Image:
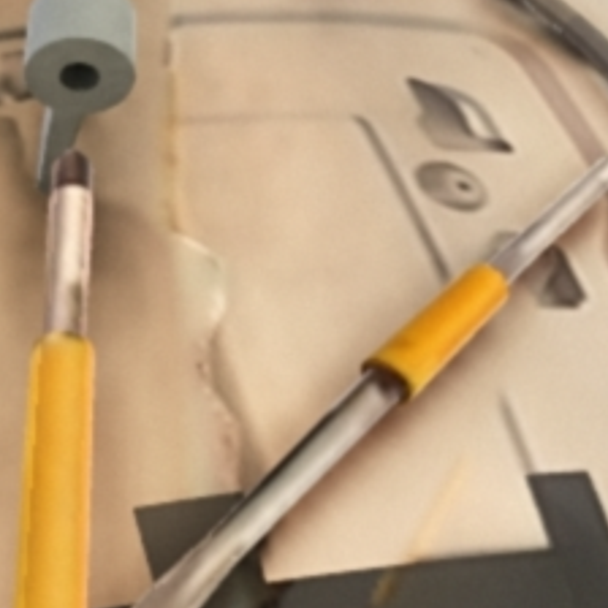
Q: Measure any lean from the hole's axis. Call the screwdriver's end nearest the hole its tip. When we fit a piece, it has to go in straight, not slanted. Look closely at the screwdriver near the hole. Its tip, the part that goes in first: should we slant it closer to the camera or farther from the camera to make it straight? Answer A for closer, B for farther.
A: A

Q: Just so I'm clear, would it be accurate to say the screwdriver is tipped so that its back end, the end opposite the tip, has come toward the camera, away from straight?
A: Yes

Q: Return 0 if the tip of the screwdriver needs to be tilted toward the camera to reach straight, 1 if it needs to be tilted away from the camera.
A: 0

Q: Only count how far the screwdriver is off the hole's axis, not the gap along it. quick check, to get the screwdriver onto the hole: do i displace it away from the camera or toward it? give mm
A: away from the camera, 3 mm

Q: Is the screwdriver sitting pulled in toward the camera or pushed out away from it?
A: Pulled in toward the camera, 3 mm.

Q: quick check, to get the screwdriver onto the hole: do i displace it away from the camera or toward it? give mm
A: away from the camera, 3 mm
